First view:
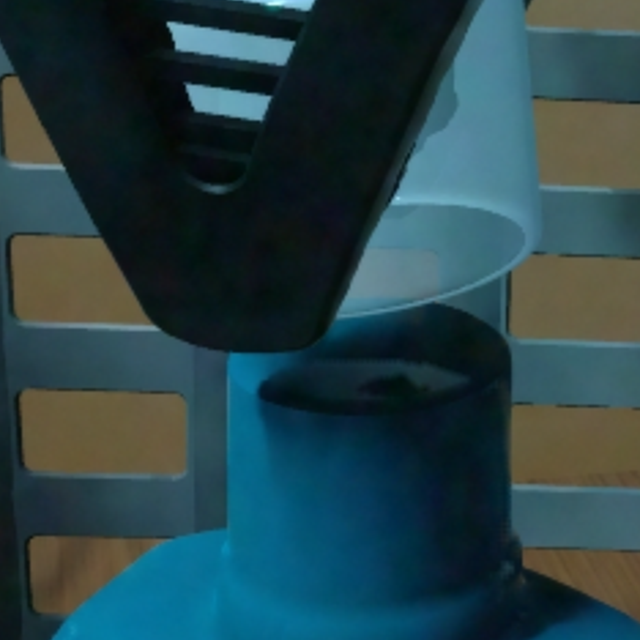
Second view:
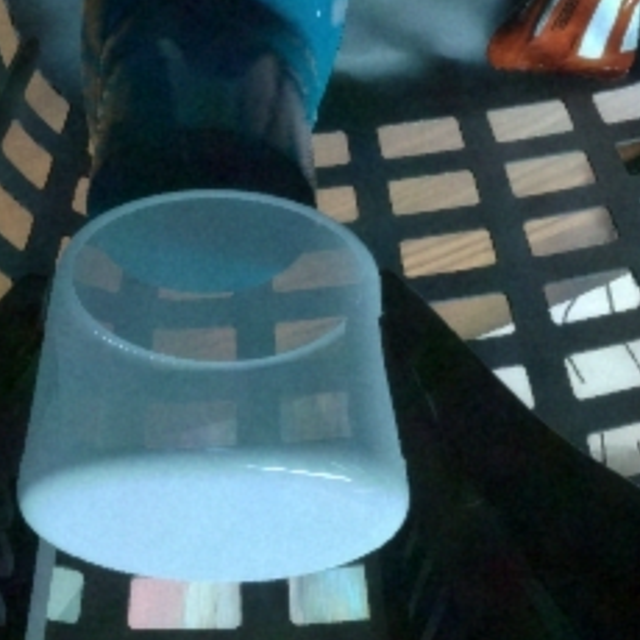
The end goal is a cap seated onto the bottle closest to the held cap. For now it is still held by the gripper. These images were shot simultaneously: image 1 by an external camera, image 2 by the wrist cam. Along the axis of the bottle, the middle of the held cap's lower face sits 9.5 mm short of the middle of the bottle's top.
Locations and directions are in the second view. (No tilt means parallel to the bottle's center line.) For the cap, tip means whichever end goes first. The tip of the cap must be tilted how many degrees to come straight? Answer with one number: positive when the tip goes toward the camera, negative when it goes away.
-6.9°
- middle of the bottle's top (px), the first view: (371, 344)
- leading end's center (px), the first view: (361, 255)
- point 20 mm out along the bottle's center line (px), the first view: (370, 138)
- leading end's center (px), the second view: (217, 290)
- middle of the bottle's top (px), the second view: (201, 224)
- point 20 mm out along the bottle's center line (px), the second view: (195, 368)
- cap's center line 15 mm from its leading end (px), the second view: (214, 418)
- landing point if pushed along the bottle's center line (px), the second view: (218, 227)
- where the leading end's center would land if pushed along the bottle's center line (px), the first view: (361, 351)
